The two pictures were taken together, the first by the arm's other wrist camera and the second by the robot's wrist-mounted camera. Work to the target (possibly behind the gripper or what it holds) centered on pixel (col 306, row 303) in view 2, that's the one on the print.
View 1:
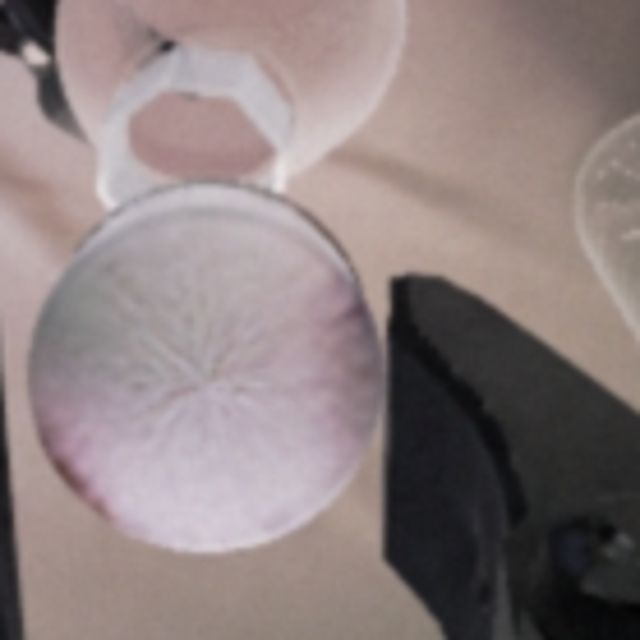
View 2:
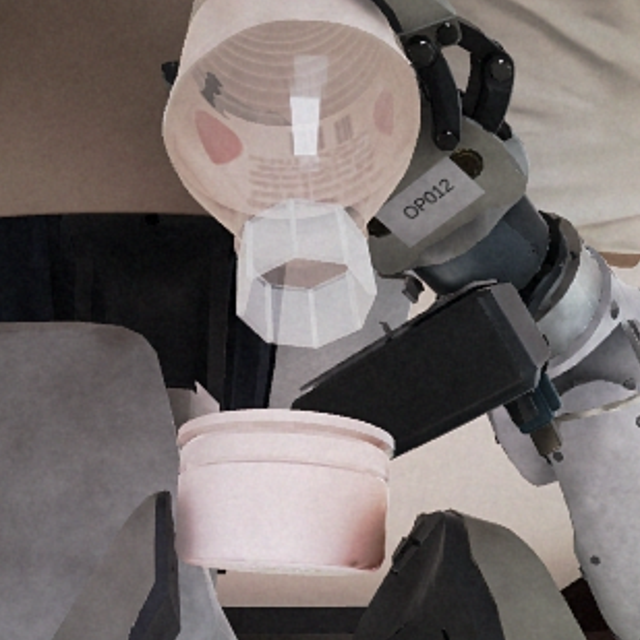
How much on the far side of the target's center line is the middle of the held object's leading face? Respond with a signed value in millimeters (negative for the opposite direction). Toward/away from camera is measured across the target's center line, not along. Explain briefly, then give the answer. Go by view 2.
View 2: leading end at (286, 442), target at (306, 303)
View 1: leading end at (209, 334), target at (190, 174)
Let g be the gap along the axis, d the offset away from view 2's camera, and s the offset to the right in view 2
s ≈ -5.1 mm
In view 2 it looks 21.1 mm out along the axis: 0.73 g + 0.69 d + 0.02 s = 21.1
In view 1 it looks 15.8 mm out along the axis: 0.4 g - 0.83 d + 0.38 s = 15.8
Solving: g = 33.8 mm, d = -5.1 mm
Answer: -5.1
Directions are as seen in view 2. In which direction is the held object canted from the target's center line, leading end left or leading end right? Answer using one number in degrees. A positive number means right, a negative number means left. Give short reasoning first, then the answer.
Leading end at (286, 442)
10 mm back along its center line: (283, 505)
If it were straight, that would be at (289, 499)
The difference has a component of 7.3 px left
At about 6.67 px/mm, that's 7.3 / 6.67 = 1.1 mm
Its back end leans asin(1.1 / 10) = 6° that way, so its leading end points right
Answer: +6
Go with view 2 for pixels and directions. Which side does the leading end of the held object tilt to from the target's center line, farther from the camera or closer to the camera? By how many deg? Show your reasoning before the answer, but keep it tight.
If it were straight, the held object would be seen about 59° from end-on
It's seen about 75° from end-on
Its back end leans 75 - 59 = 16° farther from the camera, so its leading end points closer to the camera
Answer: Closer, 16°
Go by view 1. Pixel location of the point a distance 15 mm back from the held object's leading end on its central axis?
(205, 376)
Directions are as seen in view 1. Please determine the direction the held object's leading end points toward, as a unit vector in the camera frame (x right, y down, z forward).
[0.01, -0.08, 1.00]
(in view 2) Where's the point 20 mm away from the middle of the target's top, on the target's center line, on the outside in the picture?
(313, 386)
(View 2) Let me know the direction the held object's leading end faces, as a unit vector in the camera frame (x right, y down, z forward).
[0.05, -0.96, 0.28]
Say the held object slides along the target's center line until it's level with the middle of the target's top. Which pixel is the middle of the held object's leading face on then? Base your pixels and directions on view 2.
(278, 287)
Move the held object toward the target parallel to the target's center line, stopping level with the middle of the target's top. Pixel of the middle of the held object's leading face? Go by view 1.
(233, 202)
